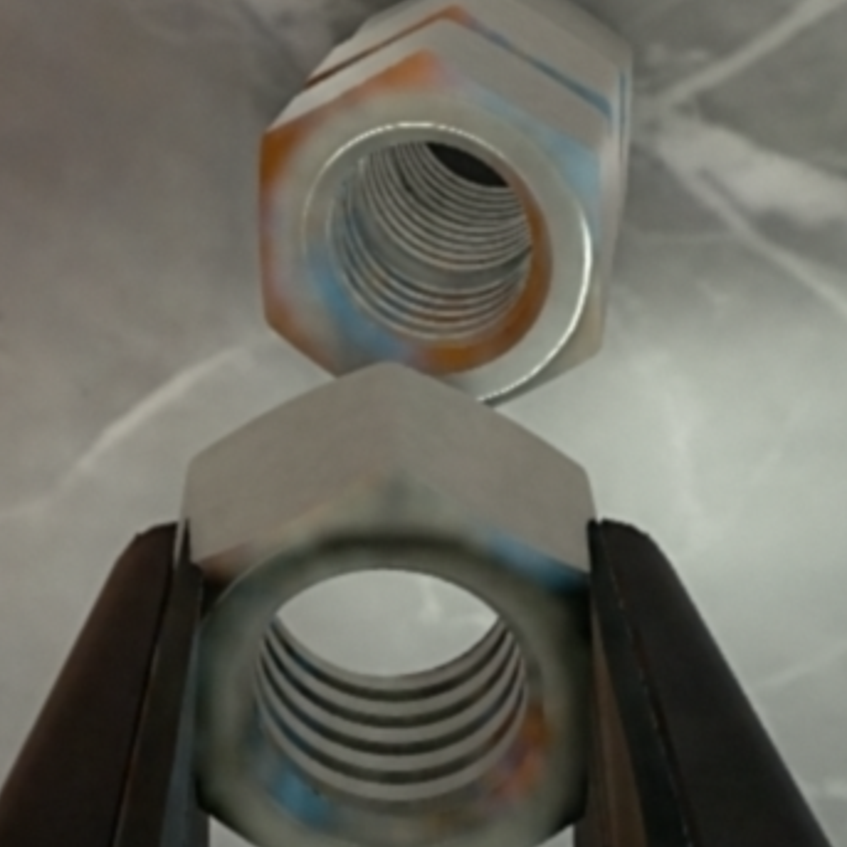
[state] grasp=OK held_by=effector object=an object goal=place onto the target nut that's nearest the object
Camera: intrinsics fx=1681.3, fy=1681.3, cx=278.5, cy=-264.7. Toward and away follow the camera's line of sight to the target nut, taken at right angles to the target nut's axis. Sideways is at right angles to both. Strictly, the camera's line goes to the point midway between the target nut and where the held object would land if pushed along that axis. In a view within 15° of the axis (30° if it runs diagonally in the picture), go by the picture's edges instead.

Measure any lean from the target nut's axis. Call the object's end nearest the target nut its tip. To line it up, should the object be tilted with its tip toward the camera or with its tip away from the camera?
Tilt it 2° with its tip away from the camera.
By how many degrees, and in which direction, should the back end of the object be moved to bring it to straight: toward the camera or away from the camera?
2°, toward the camera
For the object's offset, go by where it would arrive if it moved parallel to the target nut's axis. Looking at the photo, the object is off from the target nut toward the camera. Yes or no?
No
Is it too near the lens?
No
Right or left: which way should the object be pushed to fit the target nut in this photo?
It should be pushed to the left.
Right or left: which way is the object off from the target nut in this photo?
It's off to the right.
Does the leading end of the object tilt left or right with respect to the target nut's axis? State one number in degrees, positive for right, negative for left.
-14
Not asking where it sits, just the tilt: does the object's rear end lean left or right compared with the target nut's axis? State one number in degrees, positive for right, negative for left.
14
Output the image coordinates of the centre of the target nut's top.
(420, 251)
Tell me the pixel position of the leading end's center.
(385, 552)
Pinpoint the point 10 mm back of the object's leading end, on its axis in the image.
(388, 675)
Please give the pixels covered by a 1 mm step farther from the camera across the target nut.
14.0
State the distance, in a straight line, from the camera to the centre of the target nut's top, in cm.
12.0 cm
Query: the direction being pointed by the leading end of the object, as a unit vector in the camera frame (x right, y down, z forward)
[0.04, -0.19, 0.98]
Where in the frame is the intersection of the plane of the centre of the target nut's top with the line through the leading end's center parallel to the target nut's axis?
(429, 429)
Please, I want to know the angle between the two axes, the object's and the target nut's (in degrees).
14°
